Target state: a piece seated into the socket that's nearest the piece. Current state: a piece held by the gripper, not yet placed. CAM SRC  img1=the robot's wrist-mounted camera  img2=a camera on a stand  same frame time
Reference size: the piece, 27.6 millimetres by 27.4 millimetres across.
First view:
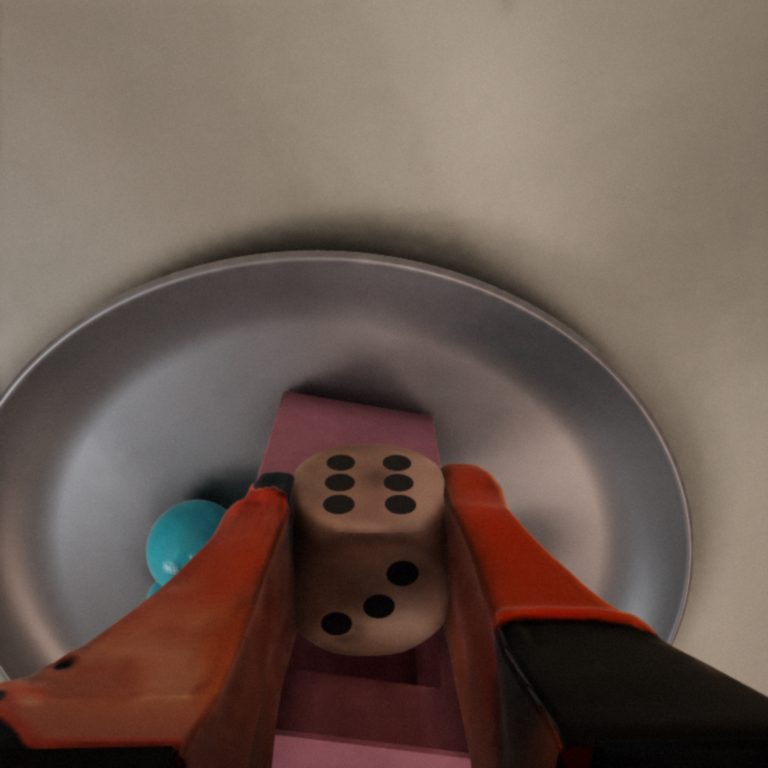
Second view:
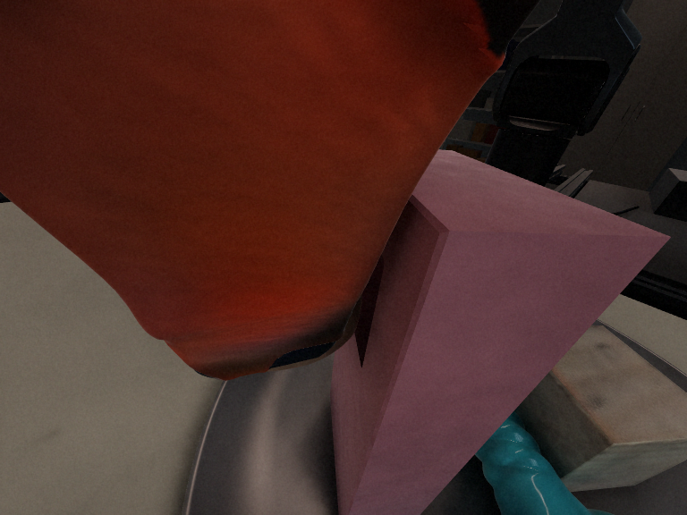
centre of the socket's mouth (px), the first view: (361, 615)
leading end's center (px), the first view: (366, 601)
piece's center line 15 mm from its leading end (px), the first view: (368, 542)
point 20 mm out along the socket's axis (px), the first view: (380, 536)
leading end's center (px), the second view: (342, 276)
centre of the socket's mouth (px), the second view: (358, 278)
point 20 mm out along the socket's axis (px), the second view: (276, 278)
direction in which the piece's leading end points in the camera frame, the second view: [0.95, -0.05, 0.30]
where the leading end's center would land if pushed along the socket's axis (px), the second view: (358, 276)
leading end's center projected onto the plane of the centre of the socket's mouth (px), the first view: (363, 616)
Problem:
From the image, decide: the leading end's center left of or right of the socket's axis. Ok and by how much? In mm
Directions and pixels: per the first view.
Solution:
0 mm
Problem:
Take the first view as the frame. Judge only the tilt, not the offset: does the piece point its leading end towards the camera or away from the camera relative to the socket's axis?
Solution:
away
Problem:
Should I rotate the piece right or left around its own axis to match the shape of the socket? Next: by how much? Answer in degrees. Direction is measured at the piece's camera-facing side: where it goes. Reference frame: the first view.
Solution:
2 deg left
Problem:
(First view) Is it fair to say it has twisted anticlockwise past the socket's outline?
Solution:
Yes
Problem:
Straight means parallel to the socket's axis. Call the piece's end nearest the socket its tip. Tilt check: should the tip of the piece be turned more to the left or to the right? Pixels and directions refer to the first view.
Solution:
left
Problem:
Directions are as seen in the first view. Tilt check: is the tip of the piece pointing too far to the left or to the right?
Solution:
right
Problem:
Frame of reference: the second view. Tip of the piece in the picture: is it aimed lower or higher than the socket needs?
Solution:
higher
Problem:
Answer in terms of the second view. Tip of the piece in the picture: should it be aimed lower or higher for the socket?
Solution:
lower
